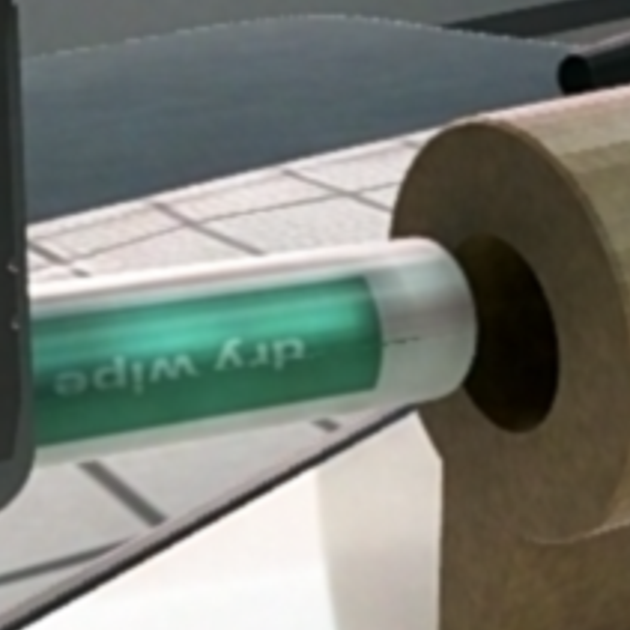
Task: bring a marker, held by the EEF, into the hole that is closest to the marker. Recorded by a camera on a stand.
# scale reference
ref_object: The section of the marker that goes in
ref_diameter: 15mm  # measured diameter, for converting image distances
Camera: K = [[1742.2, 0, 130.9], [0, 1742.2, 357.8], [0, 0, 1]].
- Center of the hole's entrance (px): (497, 333)
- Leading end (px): (432, 316)
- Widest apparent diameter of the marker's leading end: 161 px
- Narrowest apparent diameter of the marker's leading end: 97 px
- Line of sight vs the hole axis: 58°
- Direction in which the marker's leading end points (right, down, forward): [0.89, -0.13, 0.44]
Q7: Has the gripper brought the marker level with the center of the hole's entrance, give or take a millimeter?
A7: No
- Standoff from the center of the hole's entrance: 5 mm
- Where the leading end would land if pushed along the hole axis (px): (475, 306)
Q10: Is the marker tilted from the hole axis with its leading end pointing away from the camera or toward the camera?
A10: Away
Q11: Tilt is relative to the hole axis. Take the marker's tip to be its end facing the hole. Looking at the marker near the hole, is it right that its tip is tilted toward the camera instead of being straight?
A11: No
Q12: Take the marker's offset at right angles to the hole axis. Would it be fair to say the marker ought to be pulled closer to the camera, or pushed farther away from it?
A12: pulled
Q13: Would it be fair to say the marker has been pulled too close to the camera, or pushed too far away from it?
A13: pushed
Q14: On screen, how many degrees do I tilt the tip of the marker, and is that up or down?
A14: 4°, up
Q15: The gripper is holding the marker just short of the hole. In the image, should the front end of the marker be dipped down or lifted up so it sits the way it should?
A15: up
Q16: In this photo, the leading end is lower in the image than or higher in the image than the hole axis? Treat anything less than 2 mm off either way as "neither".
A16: Higher
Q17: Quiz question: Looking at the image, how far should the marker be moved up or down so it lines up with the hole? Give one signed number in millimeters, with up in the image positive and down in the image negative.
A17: -3 mm
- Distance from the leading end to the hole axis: 4 mm
